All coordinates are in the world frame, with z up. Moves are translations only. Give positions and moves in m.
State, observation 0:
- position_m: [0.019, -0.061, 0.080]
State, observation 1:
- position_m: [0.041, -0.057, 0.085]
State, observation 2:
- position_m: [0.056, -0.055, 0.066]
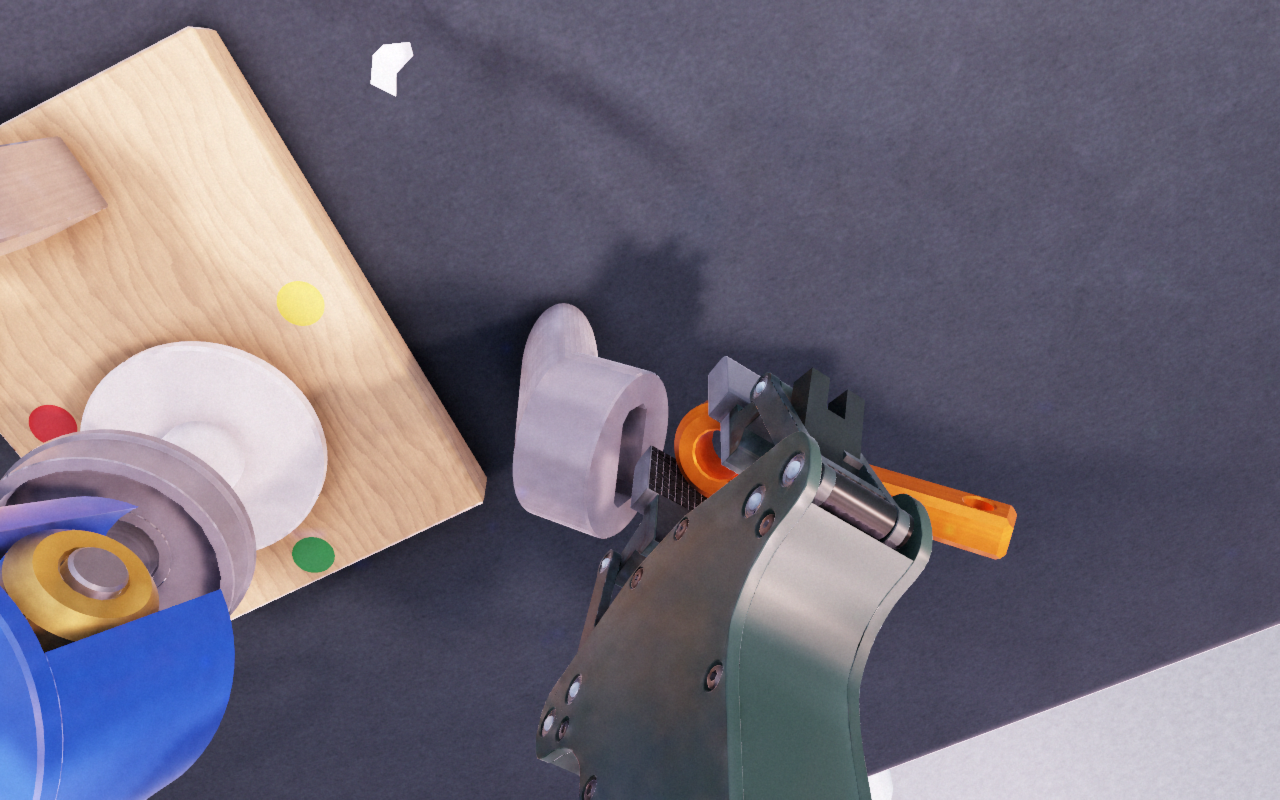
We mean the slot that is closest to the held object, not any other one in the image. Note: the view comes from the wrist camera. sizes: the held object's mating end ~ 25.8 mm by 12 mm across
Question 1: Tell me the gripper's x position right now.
0.056
